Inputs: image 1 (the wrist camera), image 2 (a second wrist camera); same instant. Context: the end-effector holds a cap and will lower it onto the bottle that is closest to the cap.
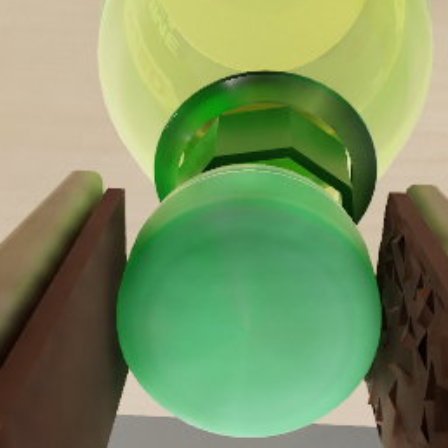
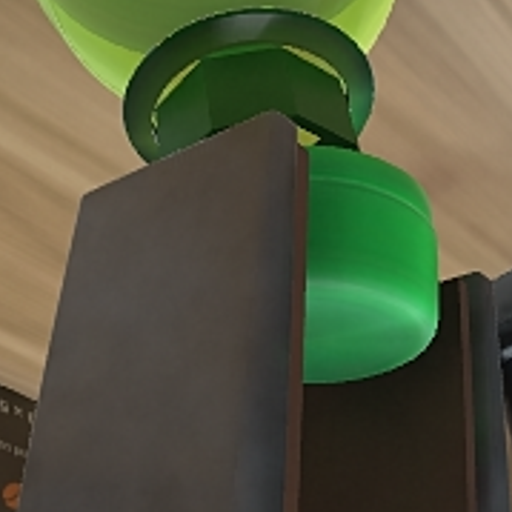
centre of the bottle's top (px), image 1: (265, 230)
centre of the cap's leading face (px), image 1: (249, 274)
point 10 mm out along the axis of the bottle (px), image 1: (266, 277)
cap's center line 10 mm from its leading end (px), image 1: (248, 310)
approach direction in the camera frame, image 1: [0.03, -0.59, 0.81]
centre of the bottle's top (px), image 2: (264, 189)
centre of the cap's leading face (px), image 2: (303, 217)
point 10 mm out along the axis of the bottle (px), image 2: (276, 257)
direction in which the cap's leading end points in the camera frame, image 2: [0.04, -0.84, 0.54]
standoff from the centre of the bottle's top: 5 mm
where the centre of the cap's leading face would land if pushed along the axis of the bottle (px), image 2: (296, 182)
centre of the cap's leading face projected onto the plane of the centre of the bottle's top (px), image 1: (250, 250)

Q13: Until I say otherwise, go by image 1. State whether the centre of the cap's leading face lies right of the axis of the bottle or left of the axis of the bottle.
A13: left

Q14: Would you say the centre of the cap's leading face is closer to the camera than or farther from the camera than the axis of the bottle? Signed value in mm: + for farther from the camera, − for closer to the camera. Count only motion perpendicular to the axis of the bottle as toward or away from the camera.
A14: +3

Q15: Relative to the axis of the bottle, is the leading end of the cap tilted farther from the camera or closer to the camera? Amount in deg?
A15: 13 degrees farther

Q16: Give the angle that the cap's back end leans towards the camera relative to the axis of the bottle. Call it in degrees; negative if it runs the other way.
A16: +13

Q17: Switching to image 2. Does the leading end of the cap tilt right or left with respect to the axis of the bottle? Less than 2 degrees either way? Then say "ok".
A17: right

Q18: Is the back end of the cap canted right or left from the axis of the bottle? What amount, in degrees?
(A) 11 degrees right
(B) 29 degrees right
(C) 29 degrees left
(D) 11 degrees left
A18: D
